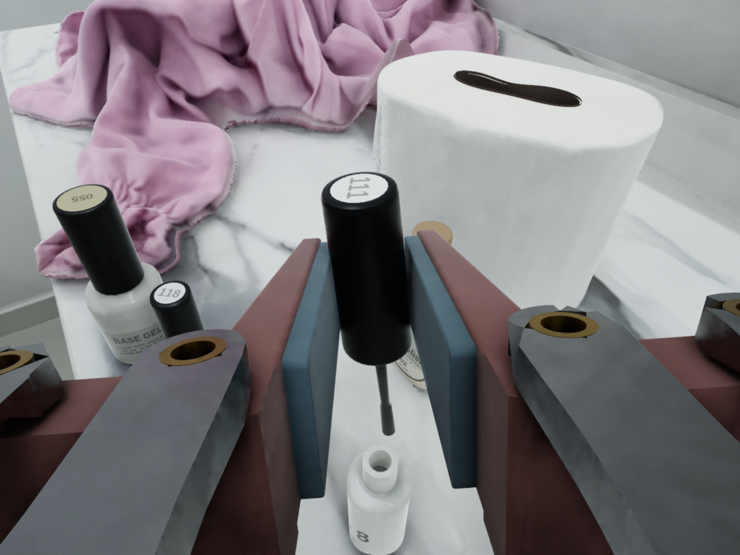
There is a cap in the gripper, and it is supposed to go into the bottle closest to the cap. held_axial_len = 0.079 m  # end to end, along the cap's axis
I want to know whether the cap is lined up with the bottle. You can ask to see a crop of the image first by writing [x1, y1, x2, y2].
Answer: [300, 350, 460, 510]
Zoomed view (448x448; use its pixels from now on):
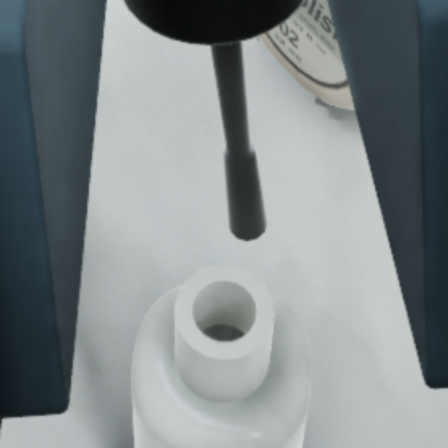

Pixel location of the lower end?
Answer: (247, 224)

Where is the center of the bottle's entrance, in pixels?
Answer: (224, 310)

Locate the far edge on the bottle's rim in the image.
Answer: (226, 280)

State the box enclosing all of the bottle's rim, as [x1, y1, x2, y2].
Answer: [192, 280, 256, 341]

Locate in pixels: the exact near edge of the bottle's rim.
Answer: (222, 342)

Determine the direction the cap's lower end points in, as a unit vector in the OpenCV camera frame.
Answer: [0.09, 0.77, 0.63]

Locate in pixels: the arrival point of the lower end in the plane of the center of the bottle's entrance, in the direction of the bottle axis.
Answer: (242, 307)

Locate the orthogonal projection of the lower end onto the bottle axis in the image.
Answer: (228, 227)

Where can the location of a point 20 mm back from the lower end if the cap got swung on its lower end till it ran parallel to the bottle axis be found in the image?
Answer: (255, 112)

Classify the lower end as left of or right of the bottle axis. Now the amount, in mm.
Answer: 2 mm right

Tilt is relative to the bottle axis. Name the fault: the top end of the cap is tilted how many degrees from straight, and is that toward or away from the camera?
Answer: 3 degrees away from the camera

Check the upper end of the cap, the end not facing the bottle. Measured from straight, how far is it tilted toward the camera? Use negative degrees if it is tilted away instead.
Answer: -3°

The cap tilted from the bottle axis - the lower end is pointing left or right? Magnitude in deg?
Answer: 6° right

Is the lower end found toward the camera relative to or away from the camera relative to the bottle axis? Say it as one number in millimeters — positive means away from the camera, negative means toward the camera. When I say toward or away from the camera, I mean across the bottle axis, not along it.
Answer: 1
